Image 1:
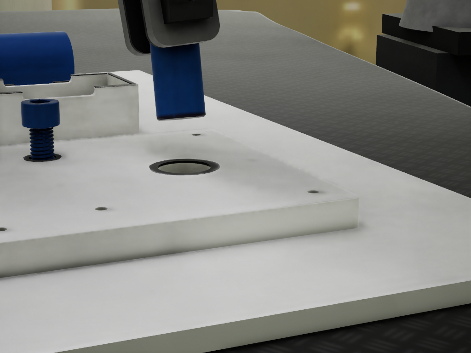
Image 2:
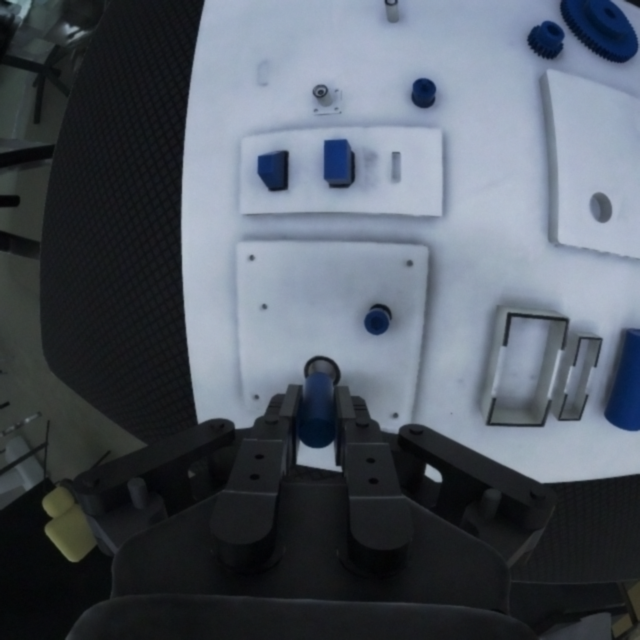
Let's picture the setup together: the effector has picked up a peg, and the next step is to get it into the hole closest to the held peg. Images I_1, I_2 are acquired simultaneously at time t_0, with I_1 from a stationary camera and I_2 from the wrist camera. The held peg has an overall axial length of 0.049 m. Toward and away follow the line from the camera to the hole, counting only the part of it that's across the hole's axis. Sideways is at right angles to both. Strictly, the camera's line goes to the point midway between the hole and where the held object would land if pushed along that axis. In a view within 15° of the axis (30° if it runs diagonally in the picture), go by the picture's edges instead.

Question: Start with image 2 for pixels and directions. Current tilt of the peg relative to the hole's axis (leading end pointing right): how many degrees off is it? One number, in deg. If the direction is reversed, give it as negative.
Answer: -12
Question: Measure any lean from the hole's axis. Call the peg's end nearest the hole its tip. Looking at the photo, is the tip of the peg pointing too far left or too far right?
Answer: It's pointing too far left.
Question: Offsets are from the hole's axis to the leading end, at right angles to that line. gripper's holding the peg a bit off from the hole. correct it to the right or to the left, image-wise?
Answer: to the left
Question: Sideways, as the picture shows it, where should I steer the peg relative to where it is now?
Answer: Further left
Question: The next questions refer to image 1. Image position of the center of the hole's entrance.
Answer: (184, 166)
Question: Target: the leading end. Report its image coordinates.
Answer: (181, 118)
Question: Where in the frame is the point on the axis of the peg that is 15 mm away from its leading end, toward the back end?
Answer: (177, 71)
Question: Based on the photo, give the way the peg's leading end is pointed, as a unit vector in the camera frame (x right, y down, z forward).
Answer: [0.09, 1.00, 0.03]
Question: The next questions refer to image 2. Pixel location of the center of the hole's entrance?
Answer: (321, 373)
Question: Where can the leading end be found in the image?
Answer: (318, 384)
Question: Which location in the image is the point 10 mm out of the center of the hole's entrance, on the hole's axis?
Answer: (317, 380)
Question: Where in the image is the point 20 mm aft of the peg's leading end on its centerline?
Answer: (318, 401)
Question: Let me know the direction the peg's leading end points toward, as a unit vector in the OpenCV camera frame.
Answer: [0.01, -0.25, 0.97]
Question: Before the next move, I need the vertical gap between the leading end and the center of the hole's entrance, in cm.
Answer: 1.53
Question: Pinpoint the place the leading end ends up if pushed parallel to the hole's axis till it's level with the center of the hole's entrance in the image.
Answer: (325, 373)
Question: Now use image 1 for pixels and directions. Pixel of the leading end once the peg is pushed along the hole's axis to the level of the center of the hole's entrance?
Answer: (182, 165)
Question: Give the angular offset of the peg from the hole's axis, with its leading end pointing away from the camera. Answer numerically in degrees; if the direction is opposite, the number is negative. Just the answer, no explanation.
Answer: -13
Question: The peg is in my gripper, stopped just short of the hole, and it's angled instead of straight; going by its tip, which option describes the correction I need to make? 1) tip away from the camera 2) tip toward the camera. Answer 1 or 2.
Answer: 1
